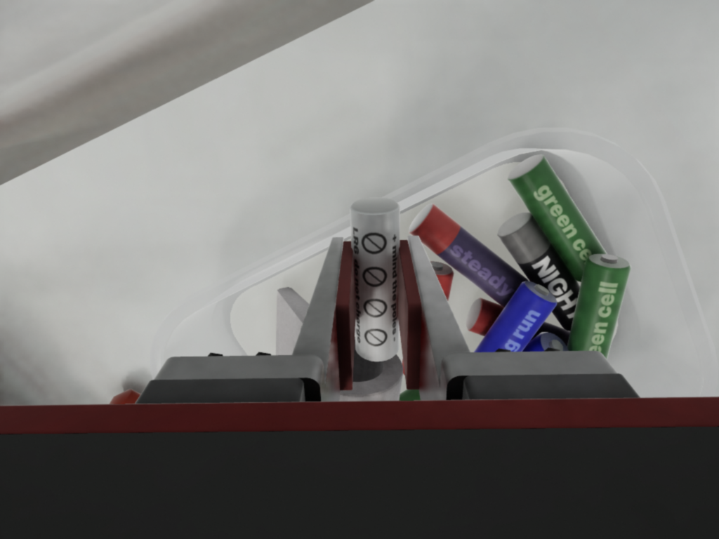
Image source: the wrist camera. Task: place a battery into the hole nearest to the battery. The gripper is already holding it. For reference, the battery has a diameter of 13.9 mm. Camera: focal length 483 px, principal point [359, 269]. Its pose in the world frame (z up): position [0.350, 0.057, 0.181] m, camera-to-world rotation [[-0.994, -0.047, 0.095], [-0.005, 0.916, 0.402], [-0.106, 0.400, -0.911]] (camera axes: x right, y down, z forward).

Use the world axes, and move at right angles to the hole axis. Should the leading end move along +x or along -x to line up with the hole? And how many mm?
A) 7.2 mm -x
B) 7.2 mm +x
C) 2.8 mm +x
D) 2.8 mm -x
B

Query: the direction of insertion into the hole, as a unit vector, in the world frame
[0.08, 1.00, 0.00]

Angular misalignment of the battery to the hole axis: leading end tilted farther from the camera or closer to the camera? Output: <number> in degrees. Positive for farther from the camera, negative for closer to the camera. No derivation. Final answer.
+2

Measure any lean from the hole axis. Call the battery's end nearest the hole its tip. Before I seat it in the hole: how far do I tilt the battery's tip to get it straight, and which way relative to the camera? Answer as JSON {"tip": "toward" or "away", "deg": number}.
{"tip": "toward", "deg": 2}

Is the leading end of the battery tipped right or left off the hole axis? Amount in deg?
Right, 7°

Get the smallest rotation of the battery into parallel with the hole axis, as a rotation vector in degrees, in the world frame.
[2, 0, -7]

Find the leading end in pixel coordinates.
[377, 353]

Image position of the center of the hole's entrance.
[353, 362]

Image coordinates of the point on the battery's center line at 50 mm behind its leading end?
[374, 204]

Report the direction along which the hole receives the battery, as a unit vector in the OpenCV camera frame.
[-0.09, 0.91, 0.41]

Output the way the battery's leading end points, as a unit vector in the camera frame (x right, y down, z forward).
[0.03, 0.90, 0.44]

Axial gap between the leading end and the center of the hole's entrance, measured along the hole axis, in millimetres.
4.5 mm

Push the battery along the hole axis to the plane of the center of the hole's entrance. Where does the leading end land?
[375, 364]
